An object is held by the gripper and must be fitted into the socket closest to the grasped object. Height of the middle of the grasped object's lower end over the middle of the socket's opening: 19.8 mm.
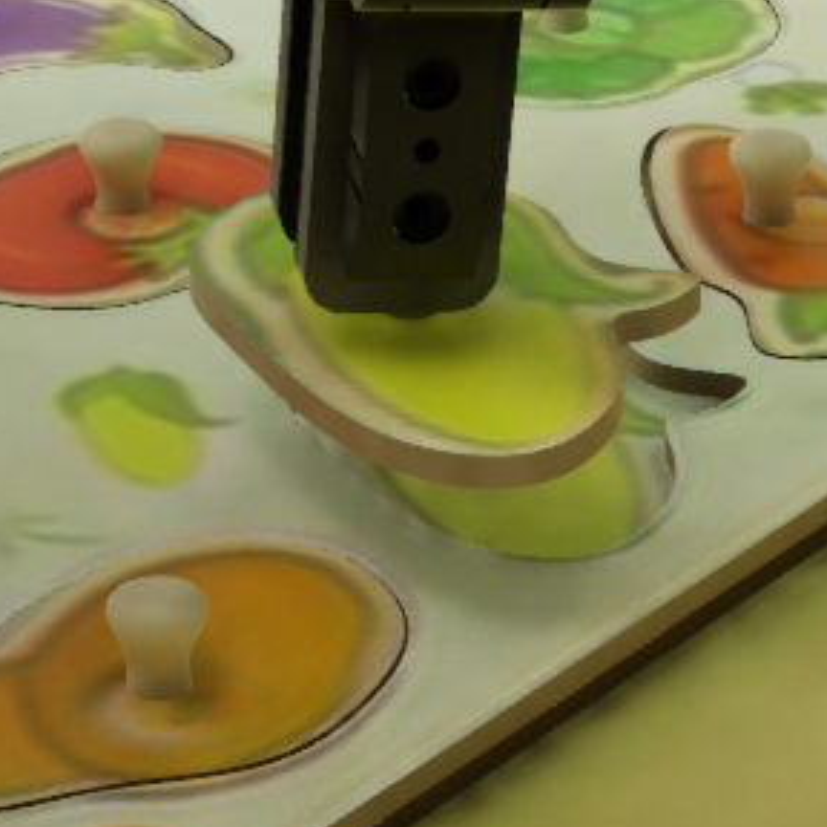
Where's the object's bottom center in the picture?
(431,328)
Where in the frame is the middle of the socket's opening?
(487,395)
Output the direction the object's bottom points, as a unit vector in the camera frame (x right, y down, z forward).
[0.01, 0.92, 0.38]
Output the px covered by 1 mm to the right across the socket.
8.3
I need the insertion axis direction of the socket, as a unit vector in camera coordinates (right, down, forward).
[-0.01, 0.92, 0.39]
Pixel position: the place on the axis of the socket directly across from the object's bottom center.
(487,246)
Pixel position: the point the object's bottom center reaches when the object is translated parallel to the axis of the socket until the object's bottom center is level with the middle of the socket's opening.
(432,482)
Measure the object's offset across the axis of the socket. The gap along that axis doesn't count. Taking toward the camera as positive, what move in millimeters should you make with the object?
-23.1 mm
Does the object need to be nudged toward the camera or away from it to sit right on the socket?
Away from it
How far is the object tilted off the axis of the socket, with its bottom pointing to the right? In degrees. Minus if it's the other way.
1
